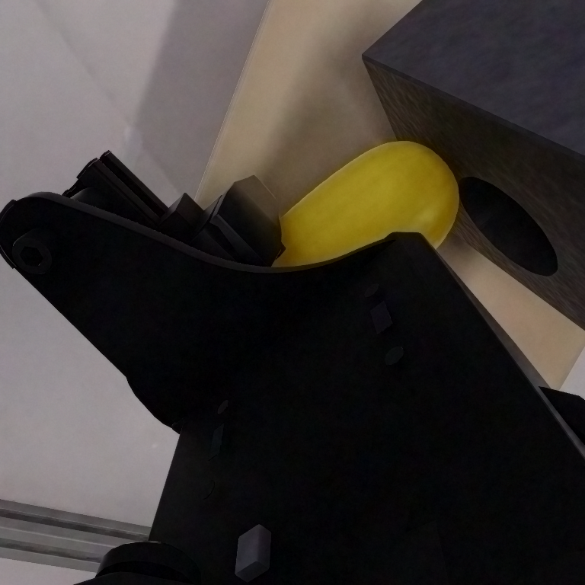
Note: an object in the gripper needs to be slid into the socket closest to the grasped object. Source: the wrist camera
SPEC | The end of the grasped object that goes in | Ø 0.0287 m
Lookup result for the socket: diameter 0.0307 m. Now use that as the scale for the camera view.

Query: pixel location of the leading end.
[441, 162]
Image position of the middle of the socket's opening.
[504, 227]
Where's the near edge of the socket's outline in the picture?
[529, 214]
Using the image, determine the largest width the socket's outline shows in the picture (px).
132
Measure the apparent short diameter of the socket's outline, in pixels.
47
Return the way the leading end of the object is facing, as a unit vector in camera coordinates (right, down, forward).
[0.74, -0.66, -0.12]
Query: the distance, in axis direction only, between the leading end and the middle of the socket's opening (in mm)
1.1
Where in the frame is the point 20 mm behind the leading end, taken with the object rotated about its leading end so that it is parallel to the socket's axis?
[377, 218]
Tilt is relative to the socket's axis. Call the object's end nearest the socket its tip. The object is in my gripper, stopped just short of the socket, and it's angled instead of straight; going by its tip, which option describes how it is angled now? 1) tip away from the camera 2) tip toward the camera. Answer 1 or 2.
2
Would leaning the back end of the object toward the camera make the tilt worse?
No
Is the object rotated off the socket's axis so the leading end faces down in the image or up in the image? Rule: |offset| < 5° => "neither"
neither
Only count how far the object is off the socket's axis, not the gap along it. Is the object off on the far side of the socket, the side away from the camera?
No
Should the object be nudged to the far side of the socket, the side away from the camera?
Yes
